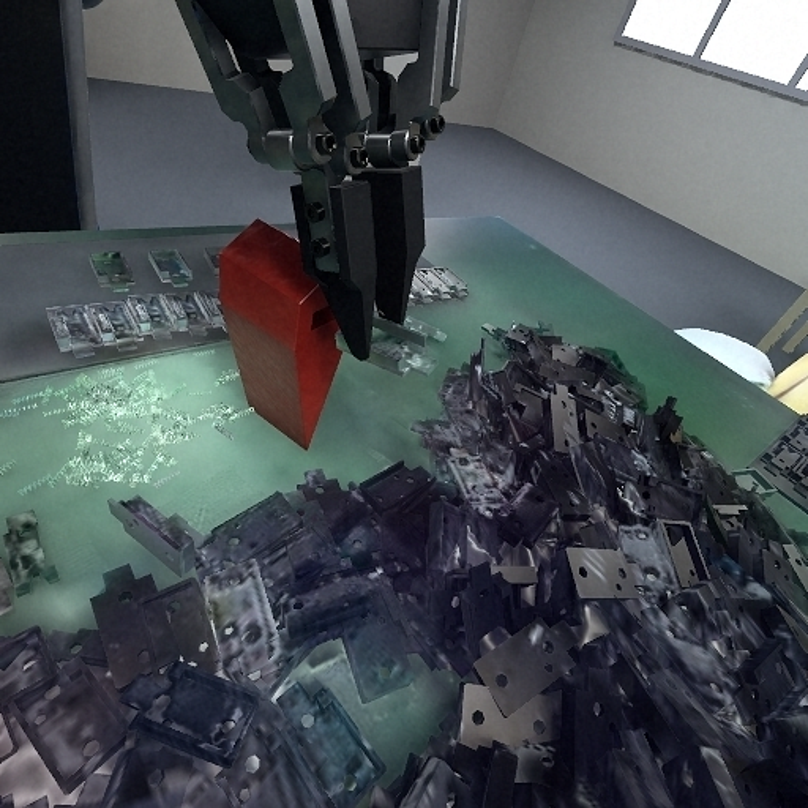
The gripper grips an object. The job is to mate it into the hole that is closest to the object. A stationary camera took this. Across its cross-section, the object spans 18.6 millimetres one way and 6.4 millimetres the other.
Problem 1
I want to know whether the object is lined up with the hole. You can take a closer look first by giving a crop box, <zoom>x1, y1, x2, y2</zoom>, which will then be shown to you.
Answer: <zoom>290, 240, 480, 430</zoom>
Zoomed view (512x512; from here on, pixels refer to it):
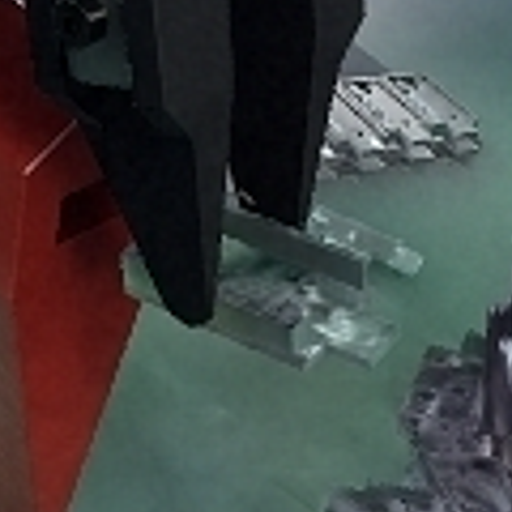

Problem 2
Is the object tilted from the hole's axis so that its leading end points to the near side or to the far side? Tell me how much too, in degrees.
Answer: Far side, 6°

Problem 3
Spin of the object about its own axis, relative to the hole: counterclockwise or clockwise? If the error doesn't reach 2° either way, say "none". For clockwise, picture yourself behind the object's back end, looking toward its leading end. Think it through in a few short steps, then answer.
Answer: Across its leading end, its midline runs from (159, 222) to (163, 259)
Matched to the hole, that would run from (162, 220) to (160, 260)
So it's rolled about 10° counterclockwise
So: Counterclockwise

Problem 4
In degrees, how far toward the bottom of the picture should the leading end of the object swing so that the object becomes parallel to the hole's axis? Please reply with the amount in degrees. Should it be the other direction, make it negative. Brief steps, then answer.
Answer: Leading end at (161, 240)
30 mm back along its center line: (337, 313)
If it were straight, that would be at (329, 346)
The difference has a component of 32.1 px toward the top of the picture
At about 7.43 px/mm, that's 32.1 / 7.43 = 4.3 mm
Its back end leans asin(4.3 / 30) = 8° that way, so its leading end points toward the bottom of the picture
So: -8

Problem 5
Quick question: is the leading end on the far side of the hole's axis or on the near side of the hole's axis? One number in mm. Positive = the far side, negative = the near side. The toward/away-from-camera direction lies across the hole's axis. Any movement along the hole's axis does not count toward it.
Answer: 3.6

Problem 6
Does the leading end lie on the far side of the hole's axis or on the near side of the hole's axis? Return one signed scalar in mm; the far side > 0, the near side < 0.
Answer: 3.6

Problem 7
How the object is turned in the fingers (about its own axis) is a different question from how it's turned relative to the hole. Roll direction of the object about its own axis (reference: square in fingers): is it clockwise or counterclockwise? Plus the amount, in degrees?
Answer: Counterclockwise, 7°
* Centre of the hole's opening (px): (107, 199)
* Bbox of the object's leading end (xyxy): [117, 191, 201, 291]
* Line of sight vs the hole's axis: 59°
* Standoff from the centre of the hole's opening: 8.9 mm
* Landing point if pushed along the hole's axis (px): (114, 211)
